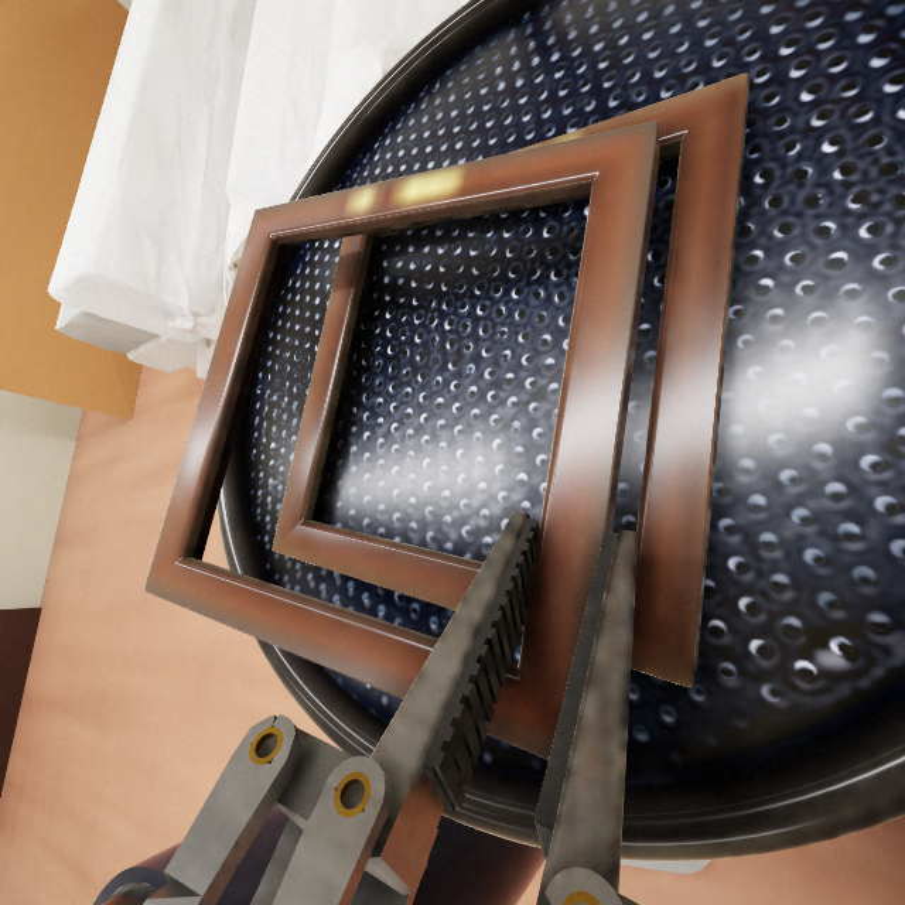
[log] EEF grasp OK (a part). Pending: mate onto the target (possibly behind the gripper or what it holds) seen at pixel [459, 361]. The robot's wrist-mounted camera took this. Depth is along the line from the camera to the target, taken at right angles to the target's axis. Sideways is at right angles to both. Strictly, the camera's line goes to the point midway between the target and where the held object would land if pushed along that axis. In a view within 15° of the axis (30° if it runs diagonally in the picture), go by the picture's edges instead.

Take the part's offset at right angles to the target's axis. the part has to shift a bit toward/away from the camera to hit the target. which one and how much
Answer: toward, 11 mm
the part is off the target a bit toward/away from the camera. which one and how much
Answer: away, 11 mm
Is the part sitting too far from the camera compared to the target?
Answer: Yes
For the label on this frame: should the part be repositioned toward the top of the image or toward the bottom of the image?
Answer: Top
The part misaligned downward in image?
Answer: Yes
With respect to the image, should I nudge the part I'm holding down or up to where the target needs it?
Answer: up
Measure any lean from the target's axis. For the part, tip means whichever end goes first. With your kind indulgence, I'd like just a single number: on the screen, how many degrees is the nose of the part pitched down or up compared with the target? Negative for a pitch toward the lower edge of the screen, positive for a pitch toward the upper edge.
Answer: -4°
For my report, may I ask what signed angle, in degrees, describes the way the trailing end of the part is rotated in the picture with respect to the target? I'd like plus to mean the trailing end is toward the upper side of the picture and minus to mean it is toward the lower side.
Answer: +4°
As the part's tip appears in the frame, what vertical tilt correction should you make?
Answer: Tip tilted up
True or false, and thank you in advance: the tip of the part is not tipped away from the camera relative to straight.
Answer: False
